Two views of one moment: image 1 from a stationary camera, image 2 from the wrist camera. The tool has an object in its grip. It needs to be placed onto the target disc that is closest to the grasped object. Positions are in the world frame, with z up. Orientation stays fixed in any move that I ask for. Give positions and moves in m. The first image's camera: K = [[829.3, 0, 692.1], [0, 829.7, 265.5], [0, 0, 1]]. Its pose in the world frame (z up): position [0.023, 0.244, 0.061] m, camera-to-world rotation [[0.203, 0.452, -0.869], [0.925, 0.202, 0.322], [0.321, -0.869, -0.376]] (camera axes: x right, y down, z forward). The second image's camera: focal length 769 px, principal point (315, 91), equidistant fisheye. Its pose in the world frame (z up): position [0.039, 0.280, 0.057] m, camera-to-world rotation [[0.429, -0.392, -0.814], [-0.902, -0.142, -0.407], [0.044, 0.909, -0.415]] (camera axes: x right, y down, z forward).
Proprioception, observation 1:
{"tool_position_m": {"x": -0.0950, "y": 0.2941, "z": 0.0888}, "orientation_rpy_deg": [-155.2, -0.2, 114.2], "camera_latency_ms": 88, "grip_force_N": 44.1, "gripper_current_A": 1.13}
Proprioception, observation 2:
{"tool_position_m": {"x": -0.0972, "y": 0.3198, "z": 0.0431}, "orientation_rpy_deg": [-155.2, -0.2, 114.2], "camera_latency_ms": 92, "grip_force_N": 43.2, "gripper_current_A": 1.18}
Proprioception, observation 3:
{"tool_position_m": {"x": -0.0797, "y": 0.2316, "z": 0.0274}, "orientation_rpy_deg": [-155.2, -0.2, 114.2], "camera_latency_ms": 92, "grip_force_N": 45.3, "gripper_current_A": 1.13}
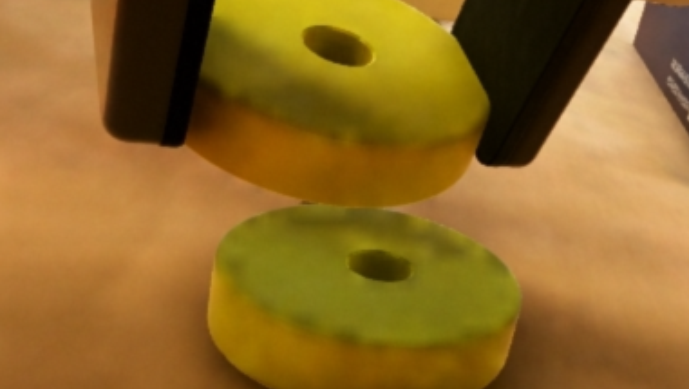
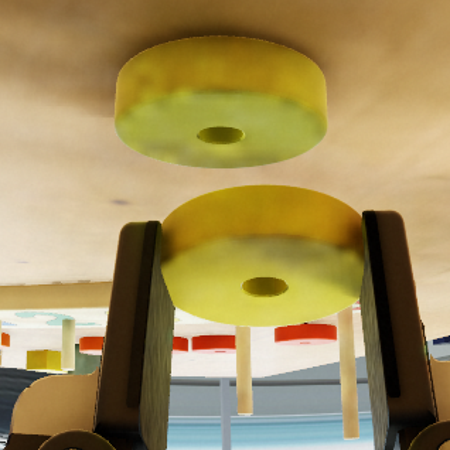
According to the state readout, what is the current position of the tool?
{"x": -0.0797, "y": 0.2316, "z": 0.0274}

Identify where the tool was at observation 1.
{"x": -0.0950, "y": 0.2941, "z": 0.0888}

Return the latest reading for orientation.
[-155.2, -0.2, 114.2]

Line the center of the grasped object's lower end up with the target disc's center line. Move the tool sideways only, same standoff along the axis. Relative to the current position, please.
{"x": 0.0075, "y": 0.0102, "z": 0.0000}
